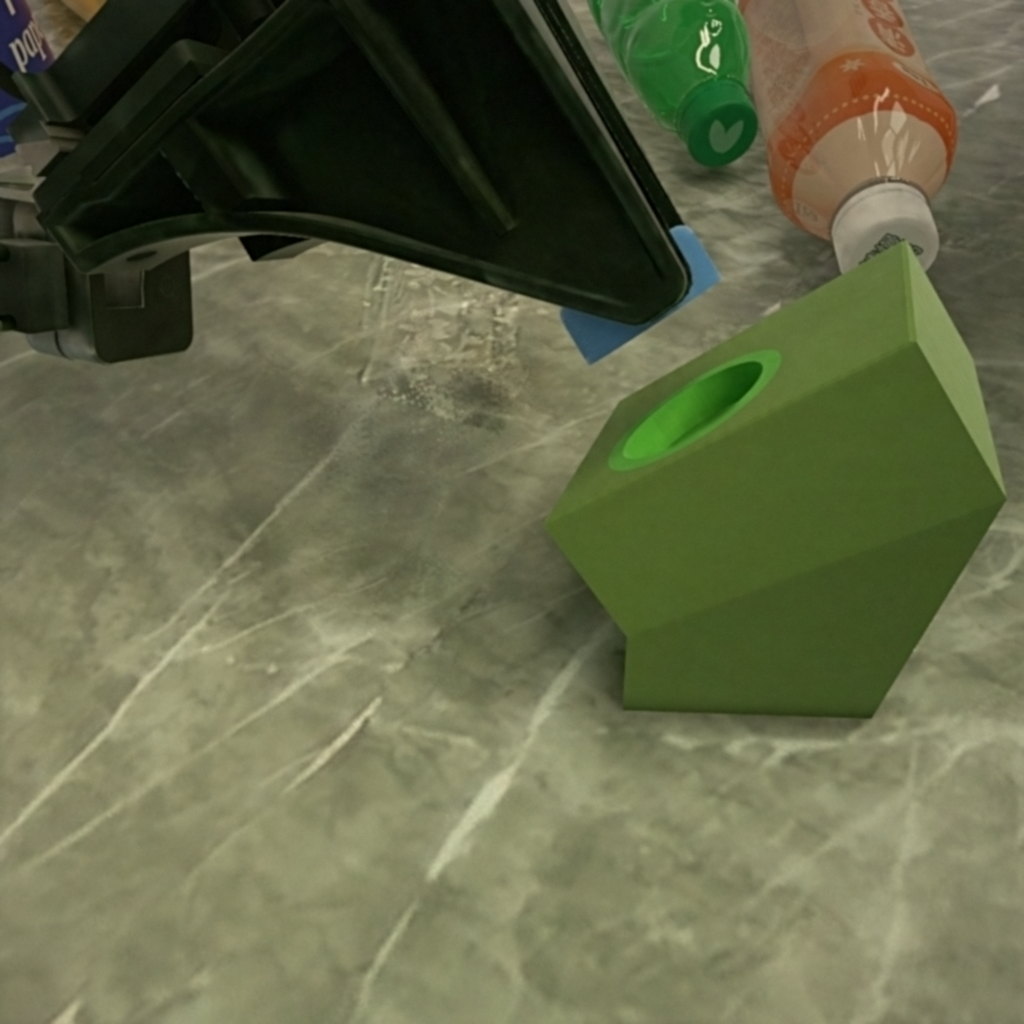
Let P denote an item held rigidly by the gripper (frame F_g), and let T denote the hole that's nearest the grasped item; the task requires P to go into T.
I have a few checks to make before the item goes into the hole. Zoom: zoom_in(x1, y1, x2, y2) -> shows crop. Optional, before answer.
zoom_in(580, 260, 870, 550)
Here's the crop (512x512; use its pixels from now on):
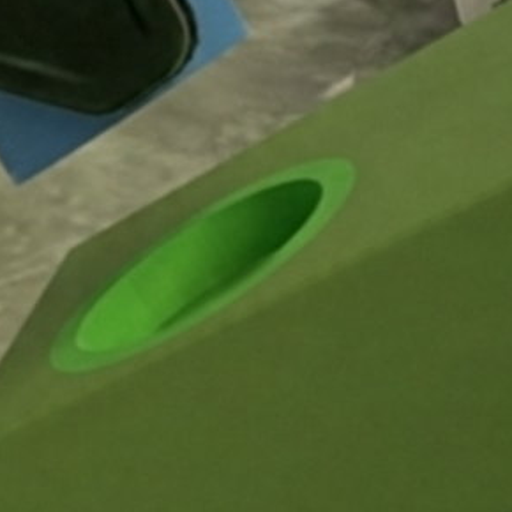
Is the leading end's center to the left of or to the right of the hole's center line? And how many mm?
Right, 3.6 mm
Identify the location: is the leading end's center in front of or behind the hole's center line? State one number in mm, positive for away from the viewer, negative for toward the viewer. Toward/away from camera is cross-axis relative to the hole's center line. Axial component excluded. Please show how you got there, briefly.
Leading end at (130, 111), hole at (195, 263)
Gap along the axis ≈ 18.7 mm
Pushed straight in, it lands at (212, 235)
Its miss has a component of 14.2 px away from the viewer
Scale that way ≈ 2.07 px/mm
Offset = 14.2 / 2.07 = 6.9 mm
=> 6.9
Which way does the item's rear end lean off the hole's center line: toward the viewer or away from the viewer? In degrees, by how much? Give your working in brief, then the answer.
Leading end at (130, 111)
10 mm back along its center line: (86, 40)
If it were straight, that would be at (84, 42)
The difference has a component of 1.1 px away from the viewer
At about 0.84 px/mm, that's 1.1 / 0.84 = 1.3 mm
Its rear end leans asin(1.3 / 10) = 7° that way, so its leading end points toward the viewer
=> Away, 7 degrees
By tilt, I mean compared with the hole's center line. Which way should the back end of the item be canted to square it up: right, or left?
It should be canted left.
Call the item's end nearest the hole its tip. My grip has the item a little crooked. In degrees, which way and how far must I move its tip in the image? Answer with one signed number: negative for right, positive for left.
-2°
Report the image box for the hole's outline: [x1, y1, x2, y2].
[76, 179, 322, 350]
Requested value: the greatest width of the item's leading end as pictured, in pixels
281 px
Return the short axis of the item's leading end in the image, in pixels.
7 px
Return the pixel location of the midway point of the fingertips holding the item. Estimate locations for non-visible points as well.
(99, 106)
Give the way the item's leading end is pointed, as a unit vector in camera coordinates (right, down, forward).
[0.55, 0.83, 0.12]
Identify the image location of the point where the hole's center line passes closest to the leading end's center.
(110, 136)
